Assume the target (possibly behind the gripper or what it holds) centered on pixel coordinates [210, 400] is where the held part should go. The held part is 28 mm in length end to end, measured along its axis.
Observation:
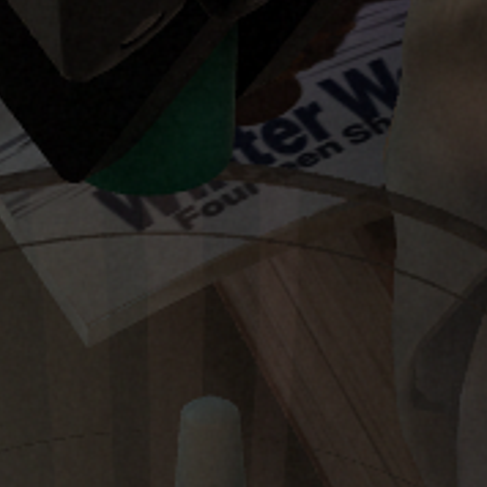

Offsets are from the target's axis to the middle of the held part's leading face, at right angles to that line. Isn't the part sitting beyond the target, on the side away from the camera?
Yes

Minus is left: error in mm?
-6 mm
